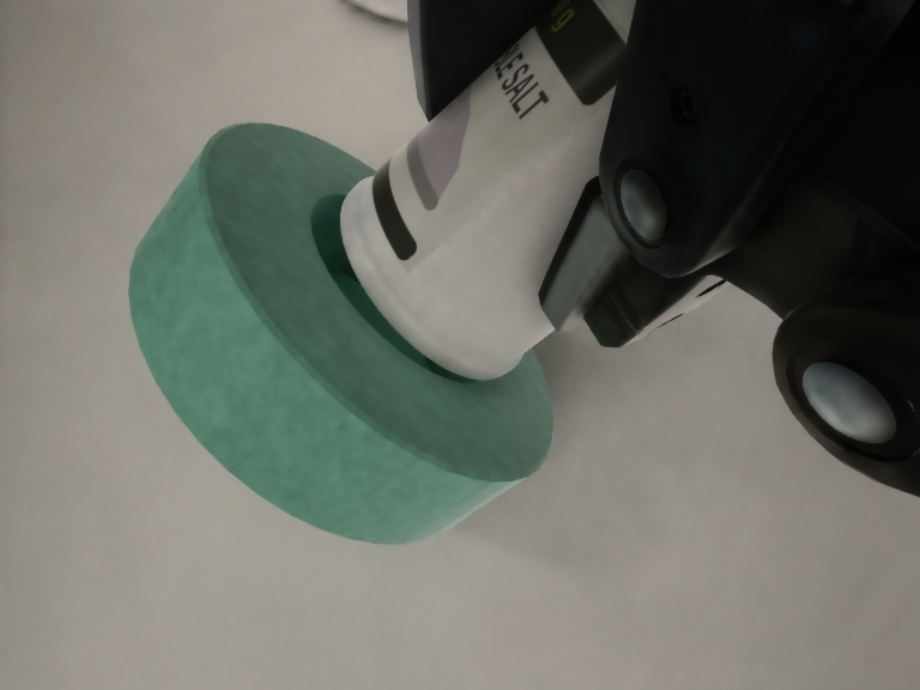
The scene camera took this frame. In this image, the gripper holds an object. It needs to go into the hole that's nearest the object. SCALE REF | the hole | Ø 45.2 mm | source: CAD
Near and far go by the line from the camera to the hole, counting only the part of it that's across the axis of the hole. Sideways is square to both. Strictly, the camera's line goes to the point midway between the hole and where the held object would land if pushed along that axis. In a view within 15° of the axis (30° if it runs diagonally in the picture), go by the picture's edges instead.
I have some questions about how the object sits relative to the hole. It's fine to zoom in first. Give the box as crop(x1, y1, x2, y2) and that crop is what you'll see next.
crop(120, 20, 650, 550)
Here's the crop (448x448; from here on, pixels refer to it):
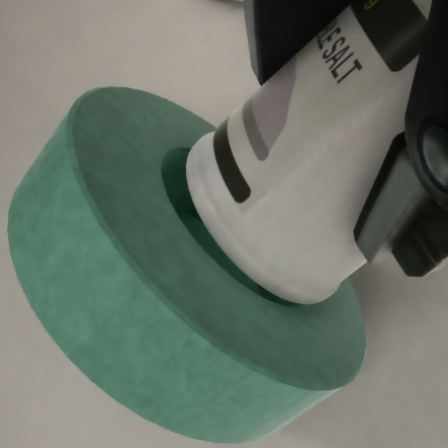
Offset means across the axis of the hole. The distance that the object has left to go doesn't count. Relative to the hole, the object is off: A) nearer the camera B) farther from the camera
B
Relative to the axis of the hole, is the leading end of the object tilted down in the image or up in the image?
Up
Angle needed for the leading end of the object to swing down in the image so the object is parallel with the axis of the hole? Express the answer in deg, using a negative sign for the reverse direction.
3.7
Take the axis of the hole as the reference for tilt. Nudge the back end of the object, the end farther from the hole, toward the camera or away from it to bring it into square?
Away from it
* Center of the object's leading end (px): [264, 221]
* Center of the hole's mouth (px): [247, 224]
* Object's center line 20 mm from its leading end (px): [331, 166]
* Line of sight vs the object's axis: 63.2°
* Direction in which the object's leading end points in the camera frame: [-0.72, 0.51, 0.48]
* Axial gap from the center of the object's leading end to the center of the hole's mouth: 2.4 mm
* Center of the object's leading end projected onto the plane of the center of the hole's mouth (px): [257, 228]
